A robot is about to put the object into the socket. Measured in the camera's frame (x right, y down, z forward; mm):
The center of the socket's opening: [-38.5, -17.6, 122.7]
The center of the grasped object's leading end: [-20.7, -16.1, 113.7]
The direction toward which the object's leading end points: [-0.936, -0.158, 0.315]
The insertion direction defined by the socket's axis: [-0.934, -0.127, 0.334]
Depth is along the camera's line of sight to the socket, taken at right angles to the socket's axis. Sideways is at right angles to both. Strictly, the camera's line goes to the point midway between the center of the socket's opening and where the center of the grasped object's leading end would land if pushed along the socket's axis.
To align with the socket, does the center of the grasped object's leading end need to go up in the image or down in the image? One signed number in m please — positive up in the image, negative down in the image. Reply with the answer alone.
-0.0012

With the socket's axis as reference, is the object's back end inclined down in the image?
yes

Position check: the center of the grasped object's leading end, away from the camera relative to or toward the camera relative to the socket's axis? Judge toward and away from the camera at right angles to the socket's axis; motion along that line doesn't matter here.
toward

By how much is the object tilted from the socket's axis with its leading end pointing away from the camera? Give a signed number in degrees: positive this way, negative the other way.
-1
